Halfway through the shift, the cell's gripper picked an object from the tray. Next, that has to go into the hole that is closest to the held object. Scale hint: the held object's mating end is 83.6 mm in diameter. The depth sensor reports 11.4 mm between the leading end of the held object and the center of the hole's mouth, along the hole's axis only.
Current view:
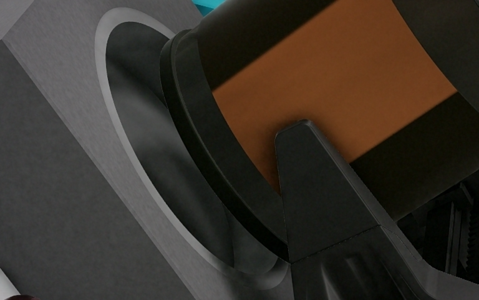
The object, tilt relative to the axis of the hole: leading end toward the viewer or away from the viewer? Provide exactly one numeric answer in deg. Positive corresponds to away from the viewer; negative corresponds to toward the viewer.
0

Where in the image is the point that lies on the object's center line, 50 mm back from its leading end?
[381, 61]

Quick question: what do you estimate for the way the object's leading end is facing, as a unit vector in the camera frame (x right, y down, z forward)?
[-0.77, 0.54, 0.36]

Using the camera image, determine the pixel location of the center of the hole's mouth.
[196, 146]

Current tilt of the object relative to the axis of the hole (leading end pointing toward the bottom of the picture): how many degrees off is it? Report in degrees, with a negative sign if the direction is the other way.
4

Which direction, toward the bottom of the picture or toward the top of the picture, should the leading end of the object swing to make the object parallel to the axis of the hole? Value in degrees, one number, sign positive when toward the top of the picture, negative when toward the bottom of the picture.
4

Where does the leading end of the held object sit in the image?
[249, 153]

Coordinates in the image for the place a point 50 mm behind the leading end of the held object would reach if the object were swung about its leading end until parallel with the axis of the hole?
[387, 70]

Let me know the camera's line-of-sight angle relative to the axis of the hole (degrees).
68 degrees

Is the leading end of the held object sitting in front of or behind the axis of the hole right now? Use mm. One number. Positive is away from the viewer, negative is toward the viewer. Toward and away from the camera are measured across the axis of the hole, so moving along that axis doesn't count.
6

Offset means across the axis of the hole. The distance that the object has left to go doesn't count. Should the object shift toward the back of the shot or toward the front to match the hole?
Toward the front

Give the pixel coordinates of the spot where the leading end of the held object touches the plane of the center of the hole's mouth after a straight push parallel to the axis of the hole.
[219, 171]
